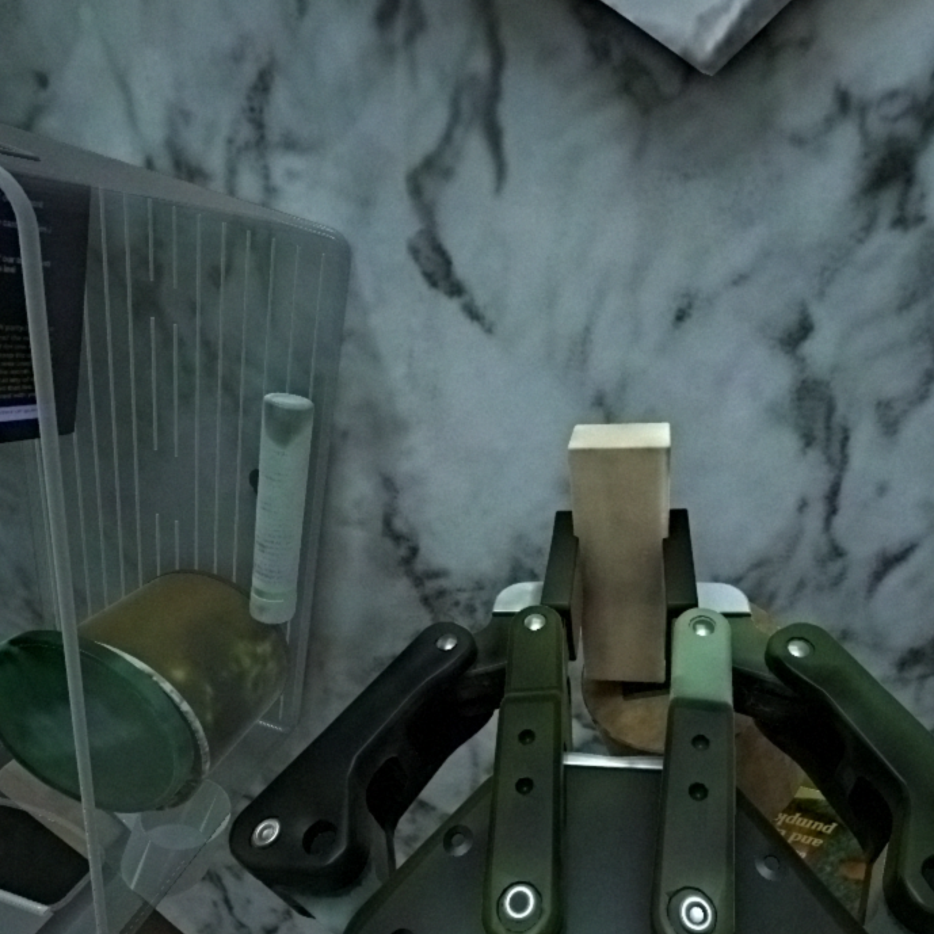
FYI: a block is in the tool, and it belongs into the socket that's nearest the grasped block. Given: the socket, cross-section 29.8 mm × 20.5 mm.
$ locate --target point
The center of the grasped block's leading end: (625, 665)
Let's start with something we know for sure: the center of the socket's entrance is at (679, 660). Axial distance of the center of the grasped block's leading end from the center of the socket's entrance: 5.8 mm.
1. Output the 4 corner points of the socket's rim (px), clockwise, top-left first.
(633, 645), (722, 629), (731, 679), (633, 693)
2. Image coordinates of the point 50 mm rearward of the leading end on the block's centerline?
(622, 528)
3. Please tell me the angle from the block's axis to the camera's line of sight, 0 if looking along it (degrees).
47°
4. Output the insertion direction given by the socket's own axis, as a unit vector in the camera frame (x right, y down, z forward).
[0.34, 0.76, 0.56]
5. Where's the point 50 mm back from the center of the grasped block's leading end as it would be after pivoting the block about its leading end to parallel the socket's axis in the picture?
(575, 542)
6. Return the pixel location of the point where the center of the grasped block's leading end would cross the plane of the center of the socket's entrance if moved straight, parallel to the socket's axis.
(630, 676)
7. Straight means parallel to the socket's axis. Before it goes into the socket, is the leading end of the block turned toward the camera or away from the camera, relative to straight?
toward
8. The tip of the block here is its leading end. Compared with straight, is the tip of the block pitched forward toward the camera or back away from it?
The tip is pitched forward toward the camera.
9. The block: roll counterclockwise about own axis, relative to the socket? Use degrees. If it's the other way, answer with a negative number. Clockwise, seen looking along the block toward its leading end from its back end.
-2
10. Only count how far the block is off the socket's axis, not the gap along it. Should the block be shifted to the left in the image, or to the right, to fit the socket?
It should be shifted to the right.
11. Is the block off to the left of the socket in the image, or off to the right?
It's off to the left.
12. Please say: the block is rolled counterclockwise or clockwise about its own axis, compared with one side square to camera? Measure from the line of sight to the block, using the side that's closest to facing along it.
Clockwise
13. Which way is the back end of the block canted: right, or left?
It's canted right.
